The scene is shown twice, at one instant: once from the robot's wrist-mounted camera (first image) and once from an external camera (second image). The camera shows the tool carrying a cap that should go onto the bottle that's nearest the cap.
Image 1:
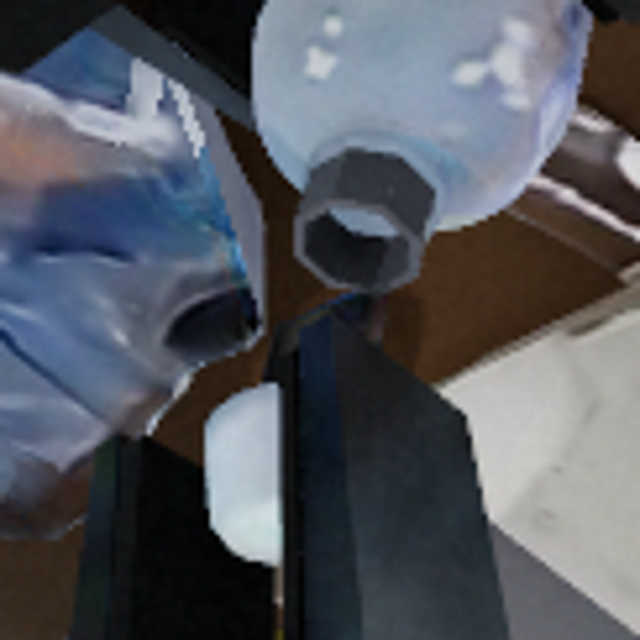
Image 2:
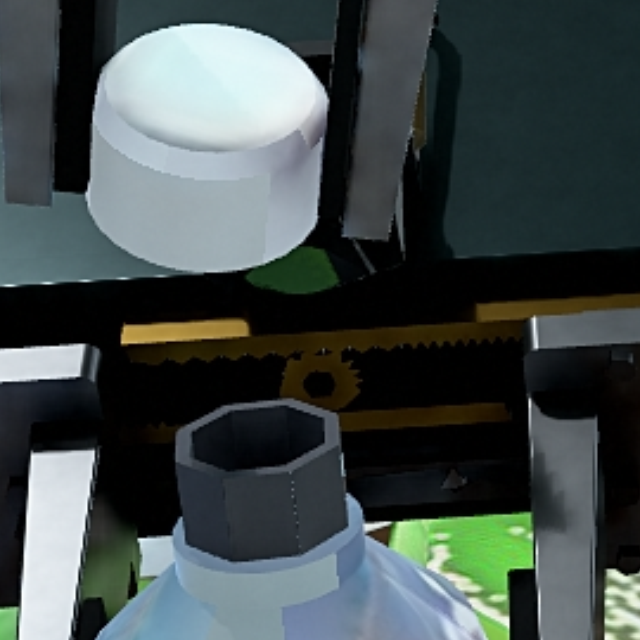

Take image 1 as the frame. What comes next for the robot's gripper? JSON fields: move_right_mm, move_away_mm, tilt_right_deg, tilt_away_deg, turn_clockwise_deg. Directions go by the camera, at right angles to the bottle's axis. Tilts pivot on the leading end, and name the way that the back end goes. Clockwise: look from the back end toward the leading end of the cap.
{"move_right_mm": 0.1, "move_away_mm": -2.6, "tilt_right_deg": -20, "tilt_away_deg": -3, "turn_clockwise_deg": 0}
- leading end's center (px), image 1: (299, 428)
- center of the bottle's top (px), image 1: (356, 249)
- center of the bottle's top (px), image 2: (257, 437)
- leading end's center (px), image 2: (204, 195)
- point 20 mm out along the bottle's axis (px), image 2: (235, 251)
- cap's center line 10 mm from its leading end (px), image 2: (209, 111)
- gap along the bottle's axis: 26.7 mm
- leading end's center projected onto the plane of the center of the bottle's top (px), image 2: (235, 446)
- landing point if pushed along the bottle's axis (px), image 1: (351, 262)
